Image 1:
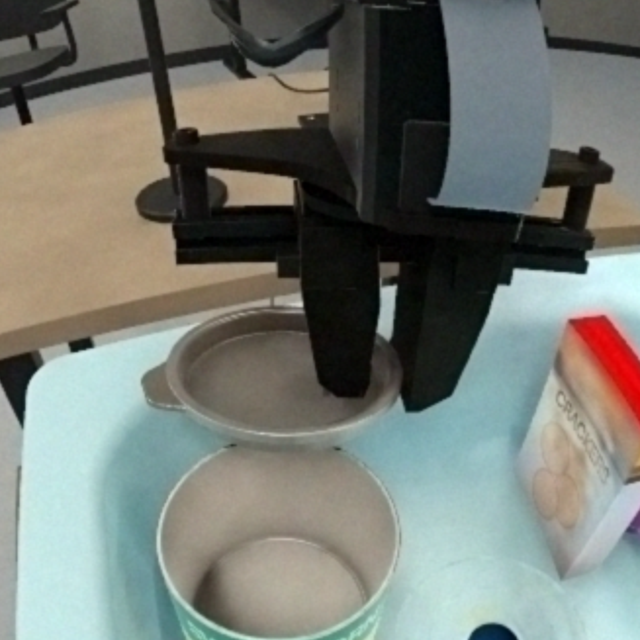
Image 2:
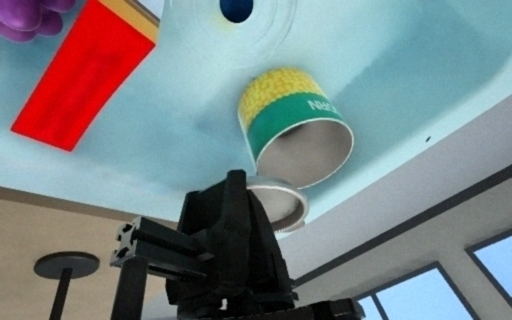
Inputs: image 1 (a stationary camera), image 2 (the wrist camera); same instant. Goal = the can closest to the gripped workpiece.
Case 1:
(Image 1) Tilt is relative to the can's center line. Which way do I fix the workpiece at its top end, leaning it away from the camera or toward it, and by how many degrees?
Toward the camera, 9°
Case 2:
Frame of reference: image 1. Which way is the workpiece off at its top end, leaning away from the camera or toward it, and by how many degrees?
Away from the camera, 9°
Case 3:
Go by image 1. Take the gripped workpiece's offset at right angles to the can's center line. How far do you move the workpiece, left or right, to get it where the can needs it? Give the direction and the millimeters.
3 mm left
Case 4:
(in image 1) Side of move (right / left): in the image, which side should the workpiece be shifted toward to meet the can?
Left
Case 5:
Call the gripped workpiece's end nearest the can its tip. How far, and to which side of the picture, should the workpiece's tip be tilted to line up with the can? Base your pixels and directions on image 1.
3° to the right
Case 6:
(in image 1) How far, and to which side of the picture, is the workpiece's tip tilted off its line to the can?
3° to the left
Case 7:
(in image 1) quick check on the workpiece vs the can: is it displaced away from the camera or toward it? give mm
away from the camera, 38 mm
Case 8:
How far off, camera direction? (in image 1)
38 mm too far from the camera.
